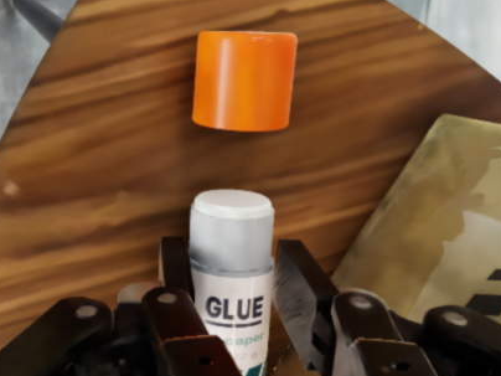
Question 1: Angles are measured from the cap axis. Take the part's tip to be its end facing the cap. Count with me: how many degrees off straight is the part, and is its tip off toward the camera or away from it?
3 degrees, away from the camera.
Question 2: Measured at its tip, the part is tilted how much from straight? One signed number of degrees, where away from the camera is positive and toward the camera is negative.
+3°
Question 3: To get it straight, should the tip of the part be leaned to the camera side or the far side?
Lean it 3° to the camera side.
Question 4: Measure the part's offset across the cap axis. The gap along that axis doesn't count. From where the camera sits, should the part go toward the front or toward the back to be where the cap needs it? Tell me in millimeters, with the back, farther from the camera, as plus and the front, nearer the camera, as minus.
+3.4 mm
